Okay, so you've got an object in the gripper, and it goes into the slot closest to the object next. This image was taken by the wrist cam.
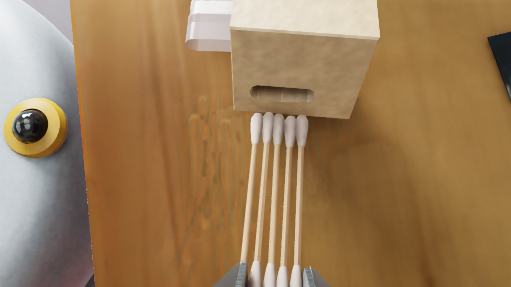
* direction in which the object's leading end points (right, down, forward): [0.08, -0.86, 0.50]
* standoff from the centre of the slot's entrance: 7 mm
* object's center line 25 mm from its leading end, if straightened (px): (276, 173)
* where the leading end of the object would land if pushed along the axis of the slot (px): (281, 98)
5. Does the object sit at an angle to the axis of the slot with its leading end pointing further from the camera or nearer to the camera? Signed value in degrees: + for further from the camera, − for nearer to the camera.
0
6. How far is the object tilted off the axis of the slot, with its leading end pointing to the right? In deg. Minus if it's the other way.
0
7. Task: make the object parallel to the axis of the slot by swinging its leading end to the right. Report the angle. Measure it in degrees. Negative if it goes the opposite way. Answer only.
0
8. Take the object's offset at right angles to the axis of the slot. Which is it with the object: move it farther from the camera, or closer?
Move it closer to the camera, 2 mm.
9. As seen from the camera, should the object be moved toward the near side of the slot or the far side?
near
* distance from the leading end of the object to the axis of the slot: 2 mm
